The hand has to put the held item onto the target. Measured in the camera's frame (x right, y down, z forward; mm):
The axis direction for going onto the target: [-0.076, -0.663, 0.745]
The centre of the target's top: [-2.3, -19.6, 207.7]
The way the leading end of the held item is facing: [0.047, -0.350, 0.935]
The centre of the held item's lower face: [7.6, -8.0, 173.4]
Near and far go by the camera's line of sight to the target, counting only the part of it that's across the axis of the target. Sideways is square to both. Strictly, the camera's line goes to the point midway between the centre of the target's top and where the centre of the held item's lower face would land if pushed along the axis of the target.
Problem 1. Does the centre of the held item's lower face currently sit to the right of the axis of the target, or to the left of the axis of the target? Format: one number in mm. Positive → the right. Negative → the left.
9
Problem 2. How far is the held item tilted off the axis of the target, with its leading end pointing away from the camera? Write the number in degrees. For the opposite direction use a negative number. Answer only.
21.9
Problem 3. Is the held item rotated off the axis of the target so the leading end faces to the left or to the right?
Right
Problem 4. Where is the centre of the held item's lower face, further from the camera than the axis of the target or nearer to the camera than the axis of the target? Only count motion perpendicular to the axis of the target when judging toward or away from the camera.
Nearer
